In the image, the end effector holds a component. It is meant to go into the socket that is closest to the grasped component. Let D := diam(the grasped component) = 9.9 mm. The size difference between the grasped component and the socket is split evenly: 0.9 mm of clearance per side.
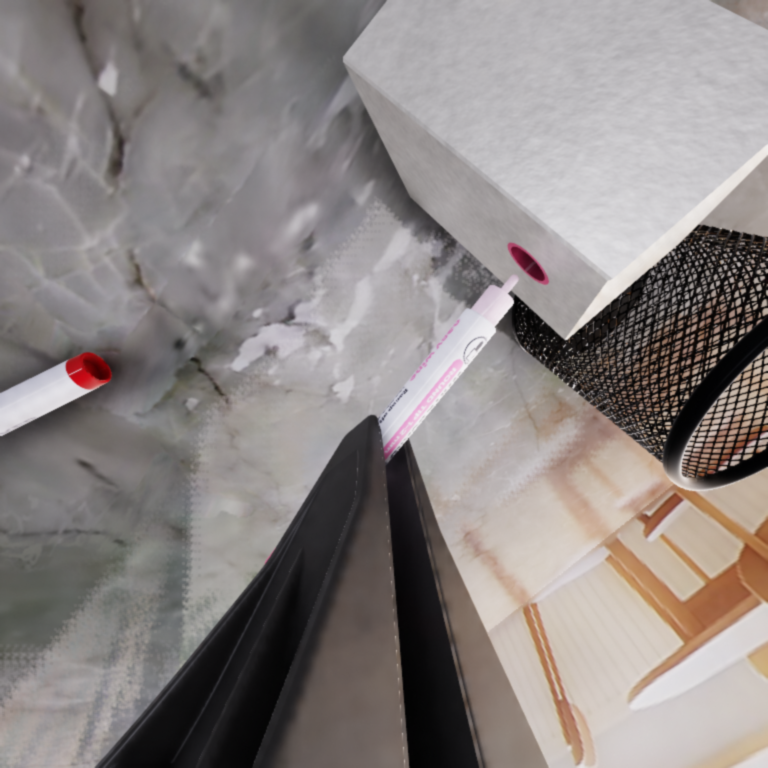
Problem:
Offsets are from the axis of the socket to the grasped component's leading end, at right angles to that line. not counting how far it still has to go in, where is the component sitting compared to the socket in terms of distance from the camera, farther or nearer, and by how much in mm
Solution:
farther, 2.1 mm

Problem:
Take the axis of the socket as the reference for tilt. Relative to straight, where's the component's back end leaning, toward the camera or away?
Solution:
It's leaning toward the camera.

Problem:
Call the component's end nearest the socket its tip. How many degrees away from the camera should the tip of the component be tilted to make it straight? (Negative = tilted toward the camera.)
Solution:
-6°

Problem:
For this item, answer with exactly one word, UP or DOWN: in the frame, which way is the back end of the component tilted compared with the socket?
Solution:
DOWN

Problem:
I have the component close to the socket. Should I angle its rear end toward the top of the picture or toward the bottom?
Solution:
Top
